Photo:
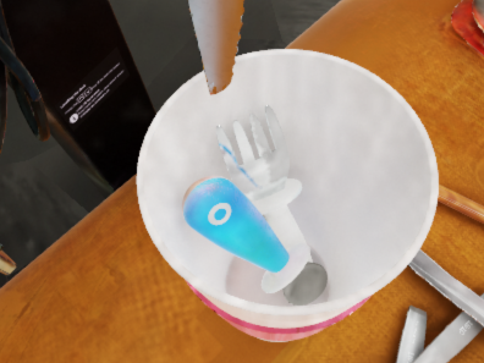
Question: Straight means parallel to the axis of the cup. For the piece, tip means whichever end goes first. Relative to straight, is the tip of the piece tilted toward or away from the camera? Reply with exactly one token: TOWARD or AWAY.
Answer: TOWARD

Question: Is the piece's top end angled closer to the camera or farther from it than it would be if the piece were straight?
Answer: It's angled farther from the camera.

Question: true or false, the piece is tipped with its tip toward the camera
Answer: true

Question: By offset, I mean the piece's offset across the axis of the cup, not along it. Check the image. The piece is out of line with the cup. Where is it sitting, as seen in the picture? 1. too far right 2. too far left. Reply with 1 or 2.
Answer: 2

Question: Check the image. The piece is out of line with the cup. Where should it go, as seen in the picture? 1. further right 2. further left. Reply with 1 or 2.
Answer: 1
